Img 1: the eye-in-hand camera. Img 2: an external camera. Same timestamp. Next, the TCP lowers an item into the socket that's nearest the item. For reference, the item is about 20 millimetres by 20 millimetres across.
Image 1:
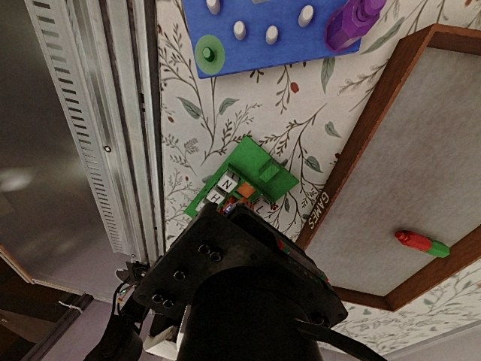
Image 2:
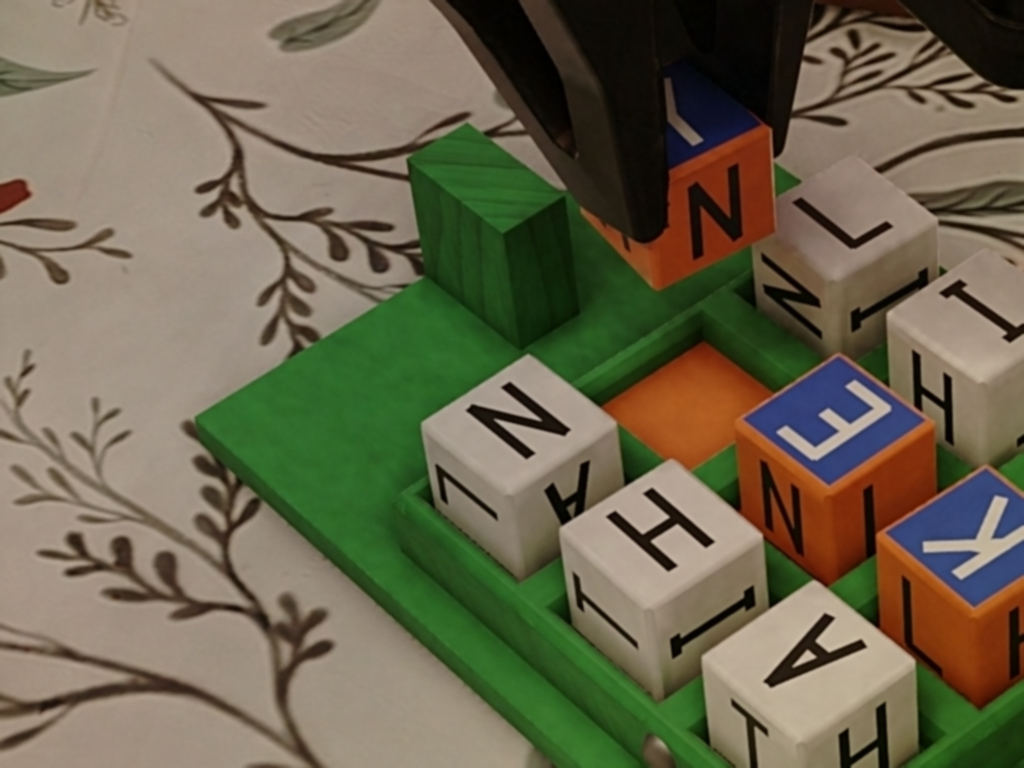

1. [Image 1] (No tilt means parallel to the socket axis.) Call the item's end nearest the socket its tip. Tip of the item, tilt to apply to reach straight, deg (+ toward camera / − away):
-2°
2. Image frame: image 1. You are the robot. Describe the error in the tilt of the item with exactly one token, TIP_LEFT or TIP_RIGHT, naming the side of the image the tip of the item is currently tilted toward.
TIP_RIGHT
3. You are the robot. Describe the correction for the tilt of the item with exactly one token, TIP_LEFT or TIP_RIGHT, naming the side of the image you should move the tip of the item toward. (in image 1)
TIP_LEFT
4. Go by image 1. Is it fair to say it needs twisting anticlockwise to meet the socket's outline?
Yes
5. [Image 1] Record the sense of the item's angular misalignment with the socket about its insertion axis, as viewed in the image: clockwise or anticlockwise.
clockwise
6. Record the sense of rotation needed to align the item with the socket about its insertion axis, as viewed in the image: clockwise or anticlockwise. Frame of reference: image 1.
anticlockwise
